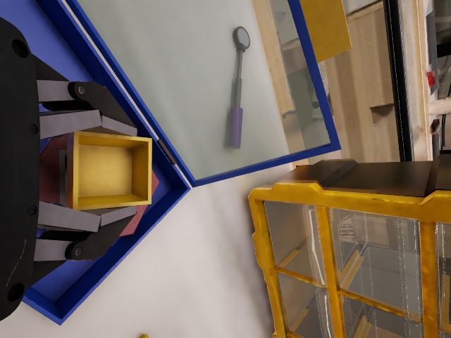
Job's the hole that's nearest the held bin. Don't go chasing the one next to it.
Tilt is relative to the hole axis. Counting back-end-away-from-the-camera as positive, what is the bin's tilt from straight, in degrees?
-4 degrees
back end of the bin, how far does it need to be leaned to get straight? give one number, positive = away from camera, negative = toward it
+4°
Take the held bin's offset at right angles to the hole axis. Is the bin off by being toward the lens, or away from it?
Toward the lens, 5.3 mm.
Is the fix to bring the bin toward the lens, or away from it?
Away from the lens, 5.3 mm.
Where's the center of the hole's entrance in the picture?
[101, 185]
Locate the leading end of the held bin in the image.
[105, 171]
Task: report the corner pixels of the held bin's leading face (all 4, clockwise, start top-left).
[67, 135], [137, 142], [137, 200], [66, 205]
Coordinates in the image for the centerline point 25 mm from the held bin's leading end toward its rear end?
[115, 170]
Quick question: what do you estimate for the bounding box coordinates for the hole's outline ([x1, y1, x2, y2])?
[65, 154, 131, 219]
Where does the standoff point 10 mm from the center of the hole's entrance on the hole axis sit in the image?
[105, 185]
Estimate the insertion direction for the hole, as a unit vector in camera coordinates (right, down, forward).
[-0.70, 0.01, 0.71]
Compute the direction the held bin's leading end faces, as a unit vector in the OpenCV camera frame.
[-0.65, 0.01, 0.76]
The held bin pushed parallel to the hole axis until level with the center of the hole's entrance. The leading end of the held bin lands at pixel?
[95, 171]
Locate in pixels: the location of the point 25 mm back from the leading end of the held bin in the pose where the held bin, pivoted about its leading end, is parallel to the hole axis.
[117, 170]
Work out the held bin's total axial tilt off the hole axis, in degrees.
4 degrees
